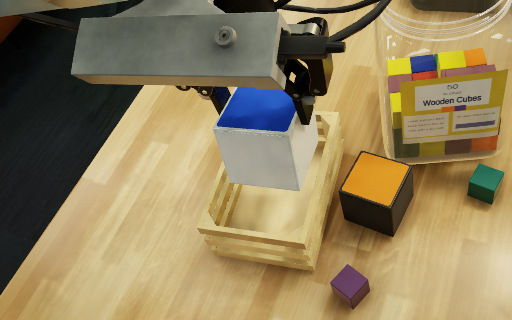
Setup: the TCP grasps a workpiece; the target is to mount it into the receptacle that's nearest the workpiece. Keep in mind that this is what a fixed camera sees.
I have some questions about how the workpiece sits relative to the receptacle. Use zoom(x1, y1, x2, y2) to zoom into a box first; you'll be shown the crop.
zoom(130, 30, 420, 320)
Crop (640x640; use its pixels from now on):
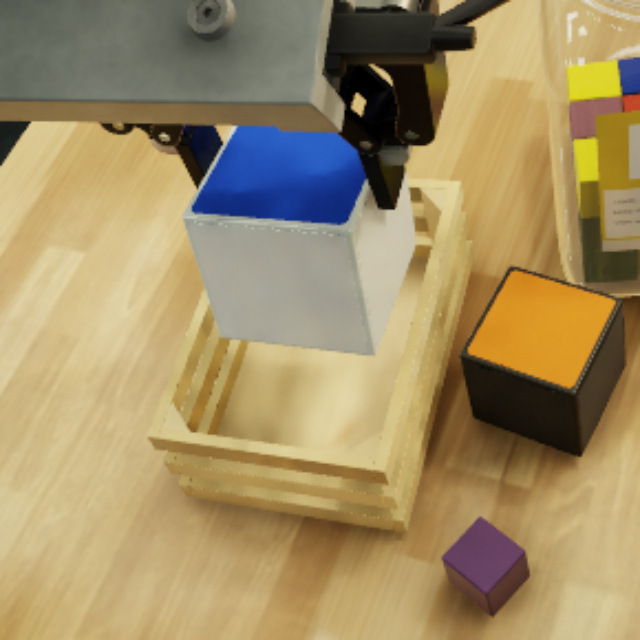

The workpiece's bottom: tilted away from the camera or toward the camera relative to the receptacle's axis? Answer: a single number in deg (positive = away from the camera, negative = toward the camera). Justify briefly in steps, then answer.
If it were straight, the workpiece would be seen about 39° from end-on
It's seen about 47° from end-on
Its top leans 47 - 39 = 8° away from the camera, so its bottom points toward the camera
Answer: -8

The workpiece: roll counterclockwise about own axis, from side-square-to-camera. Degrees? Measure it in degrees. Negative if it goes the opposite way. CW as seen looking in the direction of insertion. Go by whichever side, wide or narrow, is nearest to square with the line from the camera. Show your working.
Across its bottom, its midline runs from (247, 282) to (397, 298)
Square to the camera, that would run from (243, 308) to (398, 272)
So it's rolled about 26° clockwise
Answer: -26

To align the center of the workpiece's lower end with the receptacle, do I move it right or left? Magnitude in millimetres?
6.6 mm left

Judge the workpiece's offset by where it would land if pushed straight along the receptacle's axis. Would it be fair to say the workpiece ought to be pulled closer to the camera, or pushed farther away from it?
pushed

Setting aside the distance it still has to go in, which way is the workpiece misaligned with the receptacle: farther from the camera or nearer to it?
Nearer

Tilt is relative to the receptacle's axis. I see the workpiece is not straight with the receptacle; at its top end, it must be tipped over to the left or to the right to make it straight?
It must be tipped to the left.
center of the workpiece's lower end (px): (320, 290)
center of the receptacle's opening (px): (310, 303)
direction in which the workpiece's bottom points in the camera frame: [0.19, 0.71, 0.68]
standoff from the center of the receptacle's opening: 19.5 mm
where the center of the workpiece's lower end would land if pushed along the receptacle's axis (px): (329, 315)
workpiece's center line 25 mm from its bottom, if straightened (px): (308, 255)
